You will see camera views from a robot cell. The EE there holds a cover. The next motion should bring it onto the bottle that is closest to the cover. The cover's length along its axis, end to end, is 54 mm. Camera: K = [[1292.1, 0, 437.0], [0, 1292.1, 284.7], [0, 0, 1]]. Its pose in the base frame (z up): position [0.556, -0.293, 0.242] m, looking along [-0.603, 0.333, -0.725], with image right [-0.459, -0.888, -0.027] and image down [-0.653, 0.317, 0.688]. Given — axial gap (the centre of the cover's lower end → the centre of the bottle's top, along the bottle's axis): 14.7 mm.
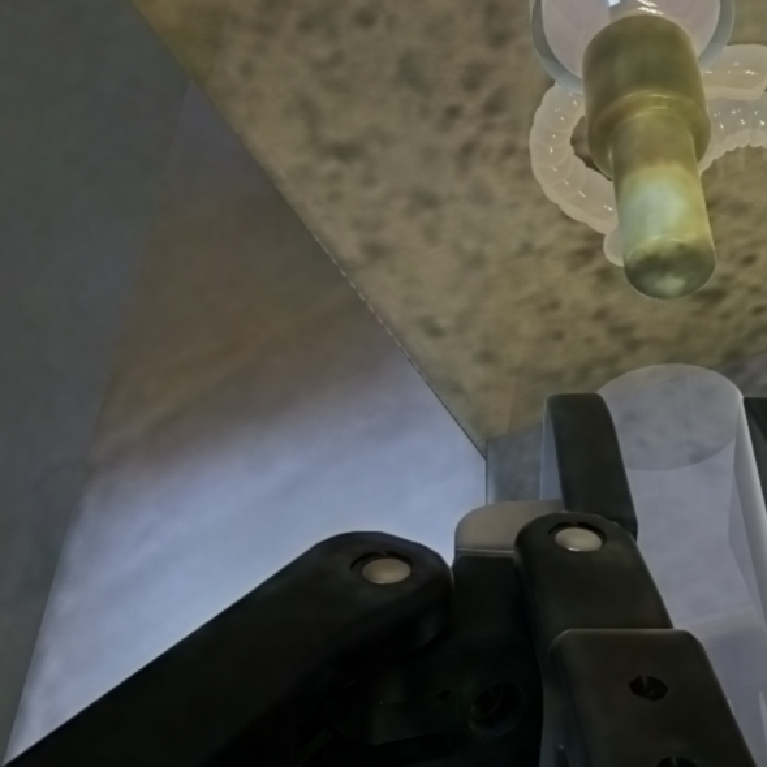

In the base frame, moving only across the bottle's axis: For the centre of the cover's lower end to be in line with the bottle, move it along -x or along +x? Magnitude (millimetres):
+x, 11.0 mm
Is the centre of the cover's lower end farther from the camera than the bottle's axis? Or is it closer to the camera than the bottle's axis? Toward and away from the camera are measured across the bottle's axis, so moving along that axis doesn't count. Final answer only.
farther
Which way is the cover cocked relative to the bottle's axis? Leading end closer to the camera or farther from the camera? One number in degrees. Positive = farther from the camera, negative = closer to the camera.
1
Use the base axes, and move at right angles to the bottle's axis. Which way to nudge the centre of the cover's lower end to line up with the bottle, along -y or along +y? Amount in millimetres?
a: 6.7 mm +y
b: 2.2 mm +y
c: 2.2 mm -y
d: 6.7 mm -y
d
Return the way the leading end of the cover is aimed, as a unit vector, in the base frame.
[-0.01, 0.03, -1.00]
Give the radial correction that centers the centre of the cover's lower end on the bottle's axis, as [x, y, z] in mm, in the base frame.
[11.0, -6.7, 0.0]
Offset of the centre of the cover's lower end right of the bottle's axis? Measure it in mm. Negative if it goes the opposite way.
-3.7
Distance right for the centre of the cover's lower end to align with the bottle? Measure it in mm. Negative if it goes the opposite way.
3.7
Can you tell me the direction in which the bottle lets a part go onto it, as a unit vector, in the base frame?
[0.00, 0.00, -1.00]
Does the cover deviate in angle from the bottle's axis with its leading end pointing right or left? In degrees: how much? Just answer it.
left, 1°
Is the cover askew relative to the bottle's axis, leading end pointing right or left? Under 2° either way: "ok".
ok
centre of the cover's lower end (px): (663, 419)
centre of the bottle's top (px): (671, 271)
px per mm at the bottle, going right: 7.7
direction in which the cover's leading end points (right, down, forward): [0.01, -0.67, 0.74]
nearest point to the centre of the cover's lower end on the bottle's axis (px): (683, 351)
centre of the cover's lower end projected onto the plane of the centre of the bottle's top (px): (652, 338)
